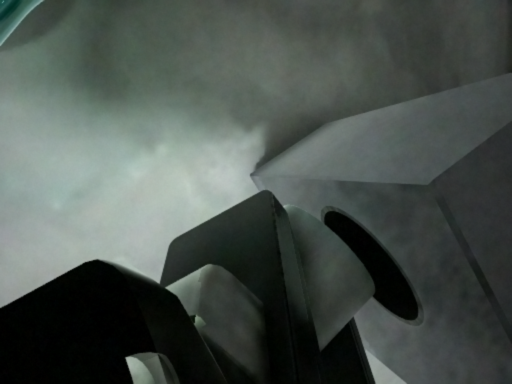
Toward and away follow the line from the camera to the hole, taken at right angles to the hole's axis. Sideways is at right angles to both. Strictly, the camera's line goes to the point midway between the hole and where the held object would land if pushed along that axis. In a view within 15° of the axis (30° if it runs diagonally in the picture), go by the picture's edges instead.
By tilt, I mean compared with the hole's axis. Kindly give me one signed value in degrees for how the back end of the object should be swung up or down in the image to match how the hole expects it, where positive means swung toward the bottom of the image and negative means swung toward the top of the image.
-8°
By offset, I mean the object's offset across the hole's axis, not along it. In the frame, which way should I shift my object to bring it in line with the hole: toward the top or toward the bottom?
bottom
